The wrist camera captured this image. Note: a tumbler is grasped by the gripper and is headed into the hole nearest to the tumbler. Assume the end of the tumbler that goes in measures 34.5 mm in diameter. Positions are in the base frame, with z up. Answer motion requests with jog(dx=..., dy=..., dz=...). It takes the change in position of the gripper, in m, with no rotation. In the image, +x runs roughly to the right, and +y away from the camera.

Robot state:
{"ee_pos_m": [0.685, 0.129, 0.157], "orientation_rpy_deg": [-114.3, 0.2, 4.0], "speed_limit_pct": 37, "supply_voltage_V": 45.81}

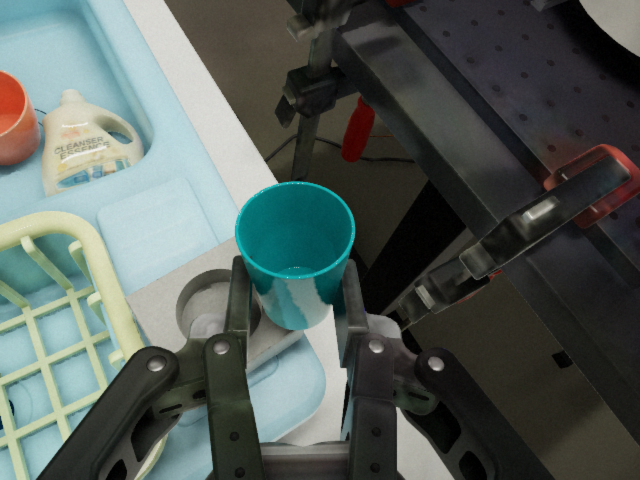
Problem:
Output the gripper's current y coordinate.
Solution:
0.129 m
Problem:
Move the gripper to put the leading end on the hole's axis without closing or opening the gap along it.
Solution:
jog(dx=-0.033, dy=-0.006, dz=0.000)
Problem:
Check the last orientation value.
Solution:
[-114.3, 0.2, 4.0]
